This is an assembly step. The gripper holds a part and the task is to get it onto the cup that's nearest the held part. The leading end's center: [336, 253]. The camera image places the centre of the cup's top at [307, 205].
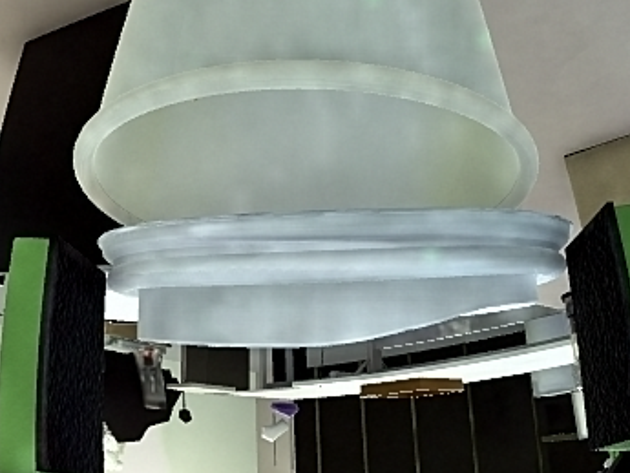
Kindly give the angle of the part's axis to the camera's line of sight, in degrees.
83°

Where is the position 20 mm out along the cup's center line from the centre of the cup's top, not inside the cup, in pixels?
[308, 306]

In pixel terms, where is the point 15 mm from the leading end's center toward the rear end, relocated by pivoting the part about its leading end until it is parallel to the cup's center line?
[338, 327]

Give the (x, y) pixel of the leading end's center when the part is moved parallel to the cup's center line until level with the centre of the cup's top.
[335, 218]

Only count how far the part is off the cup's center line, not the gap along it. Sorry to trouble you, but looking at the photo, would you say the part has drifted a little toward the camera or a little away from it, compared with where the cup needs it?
away

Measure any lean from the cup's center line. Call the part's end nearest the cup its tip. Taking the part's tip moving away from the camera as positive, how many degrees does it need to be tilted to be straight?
10°

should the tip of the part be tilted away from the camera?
yes

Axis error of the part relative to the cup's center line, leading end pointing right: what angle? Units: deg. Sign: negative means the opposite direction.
-1
